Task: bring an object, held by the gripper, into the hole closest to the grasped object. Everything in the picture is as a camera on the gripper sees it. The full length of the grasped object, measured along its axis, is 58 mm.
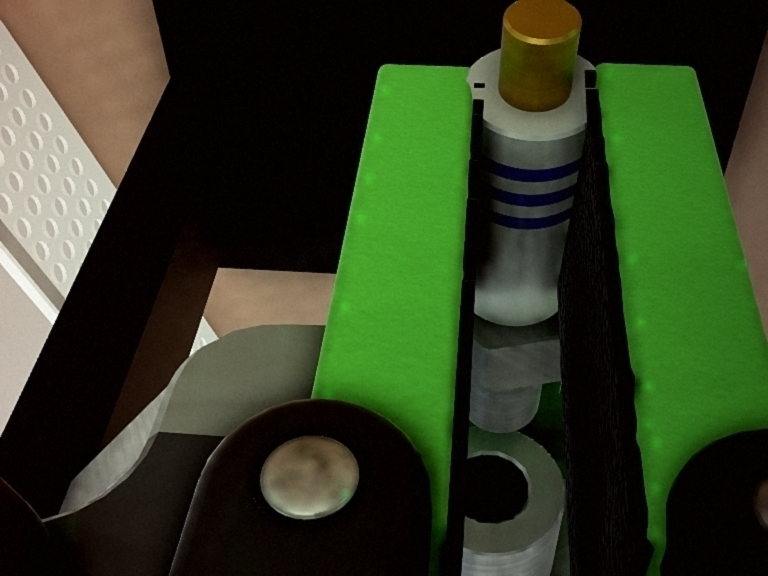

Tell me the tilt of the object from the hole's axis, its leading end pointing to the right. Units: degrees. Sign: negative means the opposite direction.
-1
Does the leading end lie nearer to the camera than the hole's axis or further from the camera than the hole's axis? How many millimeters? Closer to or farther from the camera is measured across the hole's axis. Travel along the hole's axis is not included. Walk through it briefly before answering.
Leading end at (498, 399), hole at (489, 486)
Gap along the axis ≈ 12.6 mm
Pushed straight in, it lands at (493, 457)
Its miss has a component of 29.5 px further from the camera
Scale that way ≈ 6.25 px/mm
Offset = 29.5 / 6.25 = 4.7 mm
Final answer: 4.7 mm further
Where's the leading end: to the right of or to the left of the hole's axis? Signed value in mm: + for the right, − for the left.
0.2
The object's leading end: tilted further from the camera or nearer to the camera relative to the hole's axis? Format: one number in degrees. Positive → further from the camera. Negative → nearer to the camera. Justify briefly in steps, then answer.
If it were straight, the object would be seen about 39° from end-on
It's seen about 30° from end-on
Its back end leans 39 - 30 = 9° nearer to the camera, so its leading end points further from the camera
Final answer: 9
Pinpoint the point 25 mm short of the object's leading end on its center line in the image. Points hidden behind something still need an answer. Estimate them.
(512, 279)
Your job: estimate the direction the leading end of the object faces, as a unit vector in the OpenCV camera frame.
[0.04, 0.60, 0.80]
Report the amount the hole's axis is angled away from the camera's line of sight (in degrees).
33
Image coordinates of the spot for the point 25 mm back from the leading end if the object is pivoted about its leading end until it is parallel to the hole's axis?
(511, 254)
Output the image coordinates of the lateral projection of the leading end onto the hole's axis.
(494, 429)
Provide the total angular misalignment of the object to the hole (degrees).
8
